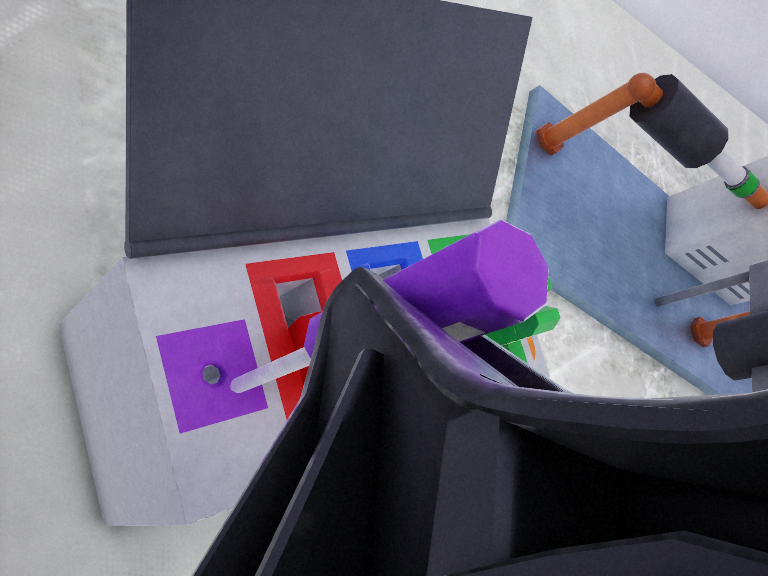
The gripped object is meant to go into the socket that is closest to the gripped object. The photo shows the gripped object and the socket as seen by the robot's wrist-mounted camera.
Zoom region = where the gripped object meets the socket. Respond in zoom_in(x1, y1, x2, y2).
zoom_in(160, 300, 300, 440)
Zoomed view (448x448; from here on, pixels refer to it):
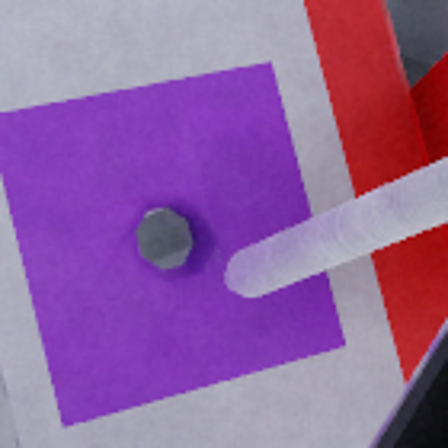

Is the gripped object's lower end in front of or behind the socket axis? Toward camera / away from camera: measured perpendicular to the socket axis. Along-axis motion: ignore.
In front

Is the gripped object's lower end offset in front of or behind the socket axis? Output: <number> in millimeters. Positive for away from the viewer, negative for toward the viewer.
-3.7

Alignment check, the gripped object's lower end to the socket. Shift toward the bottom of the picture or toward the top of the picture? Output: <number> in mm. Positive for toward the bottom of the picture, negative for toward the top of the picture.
-6.9

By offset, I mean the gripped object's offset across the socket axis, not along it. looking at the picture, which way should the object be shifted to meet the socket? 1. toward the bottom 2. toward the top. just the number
2

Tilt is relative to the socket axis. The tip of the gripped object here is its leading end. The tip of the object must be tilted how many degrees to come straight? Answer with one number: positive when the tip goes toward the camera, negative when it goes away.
+3°
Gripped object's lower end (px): (236, 278)
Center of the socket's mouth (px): (172, 235)
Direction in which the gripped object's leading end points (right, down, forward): [-0.53, 0.27, 0.80]
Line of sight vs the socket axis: 24°
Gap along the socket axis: 18.6 mm
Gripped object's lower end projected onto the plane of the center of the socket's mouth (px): (166, 305)
